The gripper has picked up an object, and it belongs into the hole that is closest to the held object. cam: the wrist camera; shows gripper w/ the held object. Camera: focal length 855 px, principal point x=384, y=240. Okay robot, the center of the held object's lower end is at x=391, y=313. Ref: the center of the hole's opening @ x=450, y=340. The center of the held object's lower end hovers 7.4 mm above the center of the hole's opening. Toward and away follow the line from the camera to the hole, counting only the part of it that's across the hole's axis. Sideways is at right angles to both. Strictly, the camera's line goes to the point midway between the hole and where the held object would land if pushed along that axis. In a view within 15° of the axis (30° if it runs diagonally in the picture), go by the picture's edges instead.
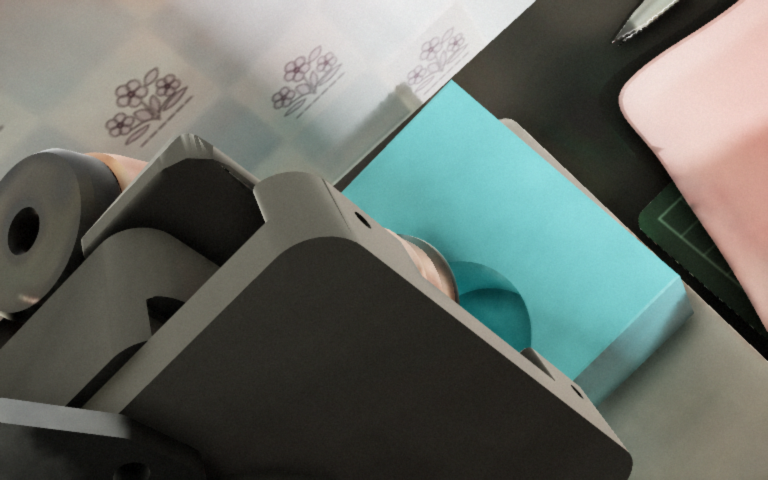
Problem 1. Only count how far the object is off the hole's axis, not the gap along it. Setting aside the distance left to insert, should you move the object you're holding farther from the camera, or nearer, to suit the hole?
Nearer

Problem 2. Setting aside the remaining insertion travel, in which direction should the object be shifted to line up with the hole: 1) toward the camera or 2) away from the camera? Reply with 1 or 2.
1

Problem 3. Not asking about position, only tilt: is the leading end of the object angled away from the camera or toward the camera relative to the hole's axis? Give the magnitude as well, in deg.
Toward, 5°

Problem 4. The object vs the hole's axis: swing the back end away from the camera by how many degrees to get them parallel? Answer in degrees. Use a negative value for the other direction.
-5
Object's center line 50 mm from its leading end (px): x=285, y=289
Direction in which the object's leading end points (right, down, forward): [0.54, 0.19, 0.82]
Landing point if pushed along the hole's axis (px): x=401, y=319
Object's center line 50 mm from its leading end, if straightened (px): x=312, y=267
